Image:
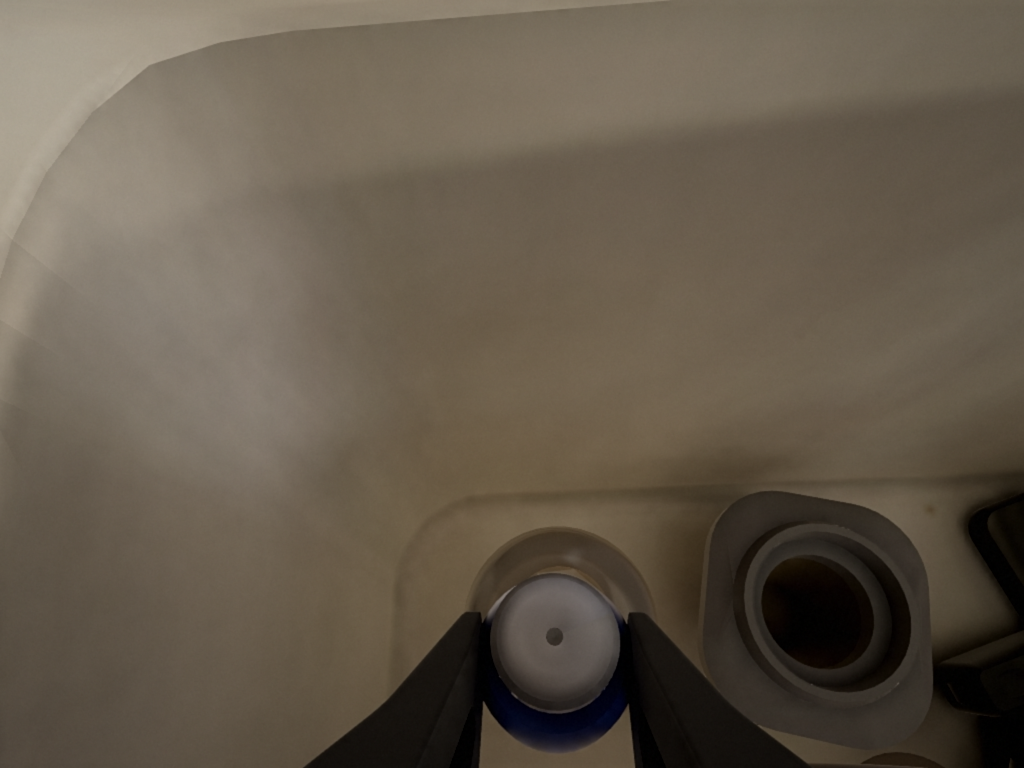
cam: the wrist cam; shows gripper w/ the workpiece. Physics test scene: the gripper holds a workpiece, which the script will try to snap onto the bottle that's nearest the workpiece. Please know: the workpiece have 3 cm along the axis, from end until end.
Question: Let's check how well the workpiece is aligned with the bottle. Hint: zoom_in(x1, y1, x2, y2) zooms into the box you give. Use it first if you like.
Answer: zoom_in(390, 428, 730, 768)
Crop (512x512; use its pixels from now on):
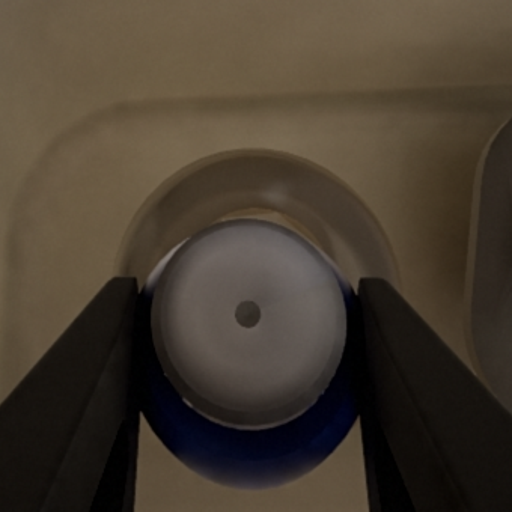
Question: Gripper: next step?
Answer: Tilt the workpiece's tail end 10° toward the bottom of the picture, pivoting on its lower end. Move the workpiece 1.7 mm to the right and 9.8 mm toward the top of the picture. Then push it straight on.
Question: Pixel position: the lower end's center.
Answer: (248, 363)
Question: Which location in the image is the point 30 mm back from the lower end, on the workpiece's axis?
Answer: (247, 314)
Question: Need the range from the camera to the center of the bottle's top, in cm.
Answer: 14.8 cm
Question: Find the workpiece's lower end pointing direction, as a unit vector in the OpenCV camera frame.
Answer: [0.06, 0.53, 0.84]
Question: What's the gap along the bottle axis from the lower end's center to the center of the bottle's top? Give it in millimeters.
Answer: Can't tell exactly from nearly end-on: about 16 to 32 mm. A look from the side would help.
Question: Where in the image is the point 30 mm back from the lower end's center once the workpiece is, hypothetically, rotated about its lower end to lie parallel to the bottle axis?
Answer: (248, 373)
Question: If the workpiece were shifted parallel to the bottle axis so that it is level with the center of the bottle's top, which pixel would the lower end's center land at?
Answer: (248, 358)
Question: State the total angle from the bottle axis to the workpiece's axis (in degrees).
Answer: 10°
